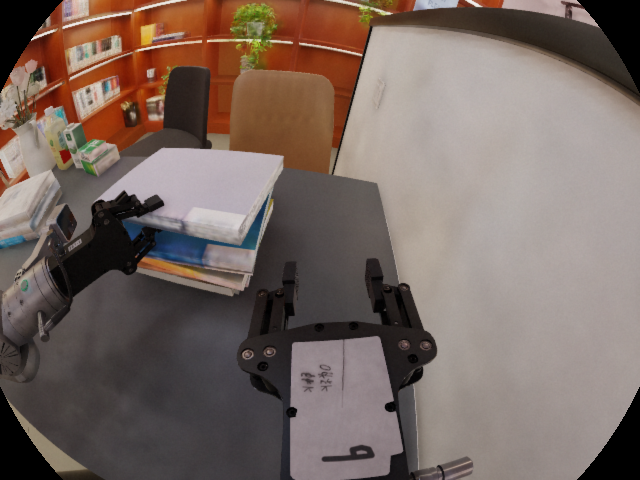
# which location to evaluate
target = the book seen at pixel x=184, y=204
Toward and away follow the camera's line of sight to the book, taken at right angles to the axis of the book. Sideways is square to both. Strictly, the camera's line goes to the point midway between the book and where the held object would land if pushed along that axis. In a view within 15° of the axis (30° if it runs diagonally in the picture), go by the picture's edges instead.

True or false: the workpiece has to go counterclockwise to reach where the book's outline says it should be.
True.

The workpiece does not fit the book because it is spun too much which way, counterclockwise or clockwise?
clockwise

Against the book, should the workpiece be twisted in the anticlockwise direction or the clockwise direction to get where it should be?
anticlockwise

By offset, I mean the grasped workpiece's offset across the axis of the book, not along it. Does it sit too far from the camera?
Yes.

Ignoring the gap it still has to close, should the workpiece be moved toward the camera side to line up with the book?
Yes

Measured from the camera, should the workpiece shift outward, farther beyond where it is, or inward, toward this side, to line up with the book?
Inward

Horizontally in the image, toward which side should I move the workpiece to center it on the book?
The left.

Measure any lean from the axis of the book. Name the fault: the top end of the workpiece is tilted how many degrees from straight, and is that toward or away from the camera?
7 degrees away from the camera

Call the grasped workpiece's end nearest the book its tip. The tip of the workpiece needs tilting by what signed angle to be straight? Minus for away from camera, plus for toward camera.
-7°

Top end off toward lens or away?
away
